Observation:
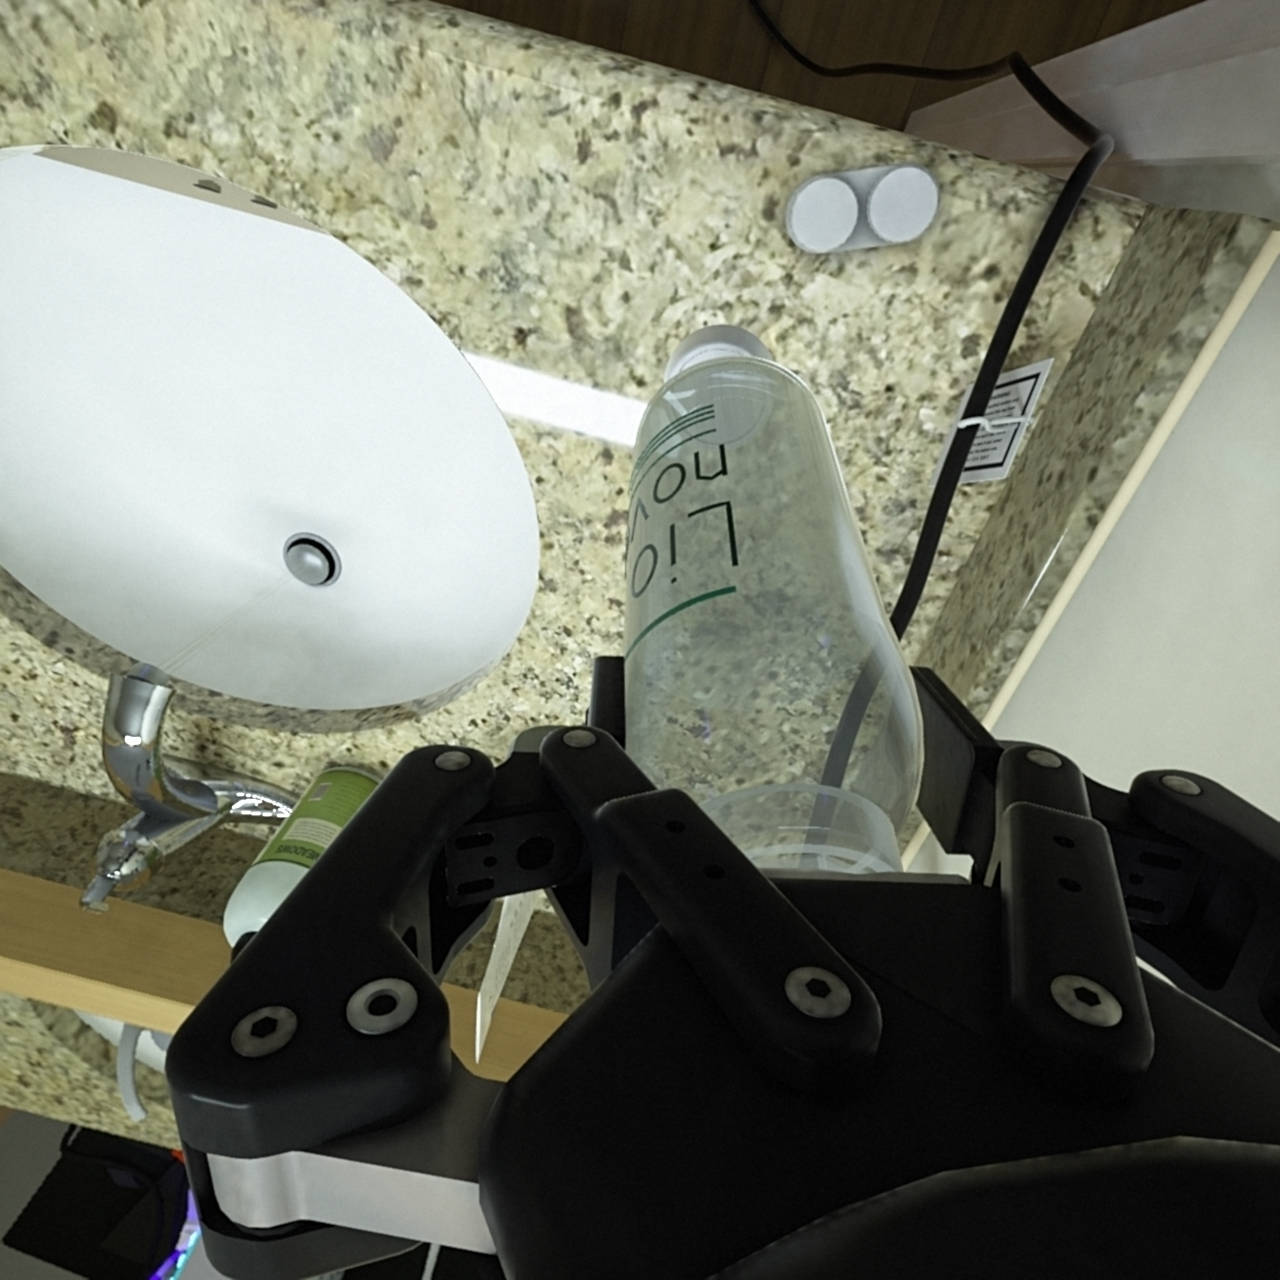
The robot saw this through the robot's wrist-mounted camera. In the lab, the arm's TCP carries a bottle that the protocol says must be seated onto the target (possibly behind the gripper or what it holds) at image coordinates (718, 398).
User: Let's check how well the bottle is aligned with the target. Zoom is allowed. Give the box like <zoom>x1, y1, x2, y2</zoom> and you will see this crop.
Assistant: <zoom>560, 350, 1050, 840</zoom>
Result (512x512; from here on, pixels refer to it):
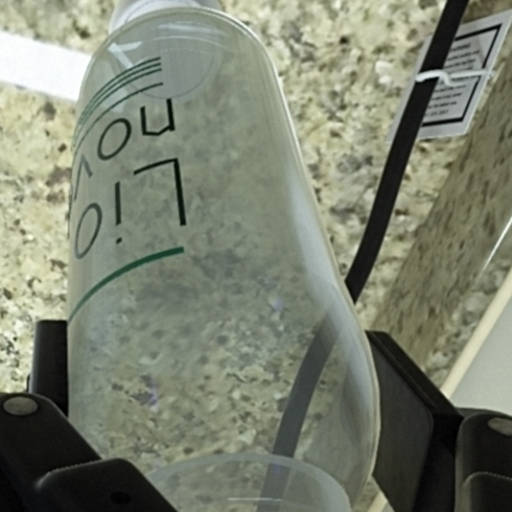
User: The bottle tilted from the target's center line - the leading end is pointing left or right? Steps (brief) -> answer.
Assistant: Leading end at (176,94)
50 mm back along its center line: (190,208)
If it were straight, that would be at (170,157)
The difference has a component of 23.0 px right
At about 4.26 px/mm, that's 23.0 / 4.26 = 5.4 mm
Its tail end leans asin(5.4 / 50) = 6° that way, so its leading end points left
Answer: Left
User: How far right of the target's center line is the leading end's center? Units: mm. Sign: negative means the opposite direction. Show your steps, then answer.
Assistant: Leading end at (176,94), target at (165,50)
Gap along the axis ≈ 14.4 mm
Pushed straight on, it lands at (177,80)
Its miss has a component of 13.6 px right
Scale that way ≈ 3.39 px/mm
Offset = 13.6 / 3.39 = 4.0 mm
Answer: 4.0
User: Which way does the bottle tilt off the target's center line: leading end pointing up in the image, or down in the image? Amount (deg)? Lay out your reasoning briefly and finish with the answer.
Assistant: Leading end at (176,94)
50 mm back along its center line: (190,208)
If it were straight, that would be at (170,157)
The difference has a component of 53.5 px down in the image
At about 3.96 px/mm, that's 53.5 / 3.96 = 13.5 mm
Its tail end leans asin(13.5 / 50) = 16° that way, so its leading end points up in the image
Answer: Up, 16°
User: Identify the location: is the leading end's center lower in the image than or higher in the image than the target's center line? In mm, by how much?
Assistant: Lower, 8.7 mm
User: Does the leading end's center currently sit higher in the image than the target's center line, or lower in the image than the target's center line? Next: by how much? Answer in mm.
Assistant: Lower, 8.7 mm
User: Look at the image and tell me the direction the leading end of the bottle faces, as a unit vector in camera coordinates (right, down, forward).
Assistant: [0.01, -0.72, 0.69]
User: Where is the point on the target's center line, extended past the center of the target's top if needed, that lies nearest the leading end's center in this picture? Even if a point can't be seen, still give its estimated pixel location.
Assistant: (163,63)
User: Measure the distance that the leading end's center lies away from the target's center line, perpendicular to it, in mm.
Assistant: 9.6 mm
